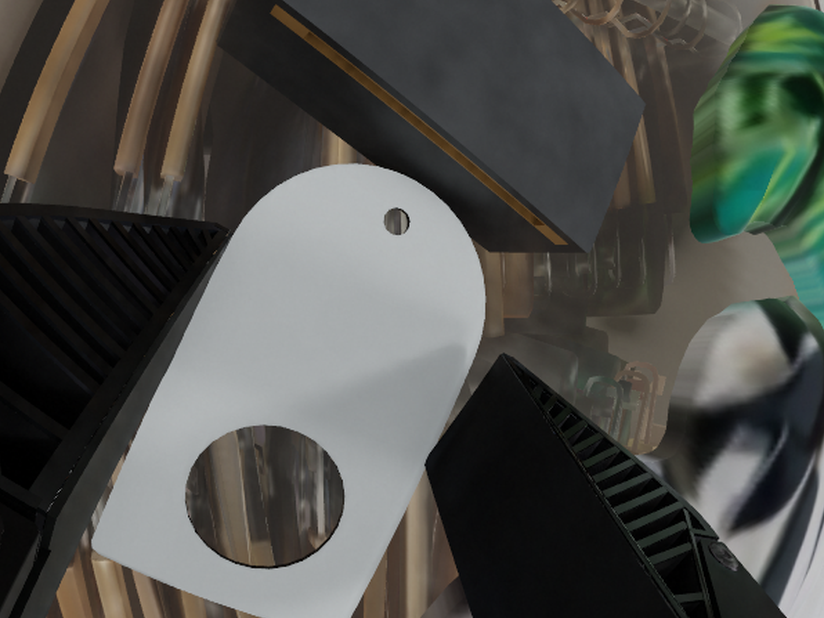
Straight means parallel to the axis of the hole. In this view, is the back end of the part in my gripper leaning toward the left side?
No
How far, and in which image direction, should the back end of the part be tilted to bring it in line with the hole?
5° to the left
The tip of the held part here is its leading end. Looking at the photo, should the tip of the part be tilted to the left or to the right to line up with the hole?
To the right.
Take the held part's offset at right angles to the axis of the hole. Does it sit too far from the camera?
Yes.
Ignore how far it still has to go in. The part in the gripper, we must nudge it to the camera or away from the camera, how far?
To the camera, 17.9 mm.
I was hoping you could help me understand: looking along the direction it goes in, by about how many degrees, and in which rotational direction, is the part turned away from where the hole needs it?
9° counterclockwise
